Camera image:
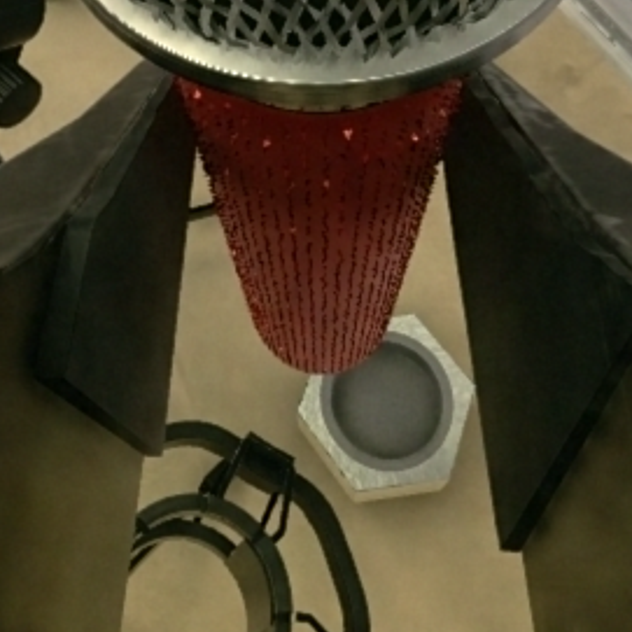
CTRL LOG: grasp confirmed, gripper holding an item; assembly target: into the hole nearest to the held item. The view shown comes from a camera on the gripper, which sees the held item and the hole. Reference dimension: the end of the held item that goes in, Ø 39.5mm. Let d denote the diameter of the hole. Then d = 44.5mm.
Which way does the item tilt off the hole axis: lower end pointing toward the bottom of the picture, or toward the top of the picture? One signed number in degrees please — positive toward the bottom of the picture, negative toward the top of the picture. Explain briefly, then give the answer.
Lower end at (320, 304)
50 mm back along its center line: (320, 259)
If it were straight, that would be at (317, 246)
The difference has a component of 13.6 px toward the bottom of the picture
At about 4.15 px/mm, that's 13.6 / 4.15 = 3.3 mm
Its upper end leans asin(3.3 / 50) = 4° that way, so its lower end points toward the top of the picture
So: -4
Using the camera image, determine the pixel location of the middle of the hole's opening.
(386, 398)
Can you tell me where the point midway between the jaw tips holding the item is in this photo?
(319, 36)
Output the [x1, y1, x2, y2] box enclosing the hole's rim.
[330, 341, 442, 459]
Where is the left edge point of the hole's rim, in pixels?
(330, 399)
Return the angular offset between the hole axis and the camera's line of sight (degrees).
11 deg
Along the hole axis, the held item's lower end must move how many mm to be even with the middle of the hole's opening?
Hard to tell from nearly end-on: probably 103 to 145 mm. A look from the side would help.
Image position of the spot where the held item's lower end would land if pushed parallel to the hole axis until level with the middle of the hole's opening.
(324, 397)
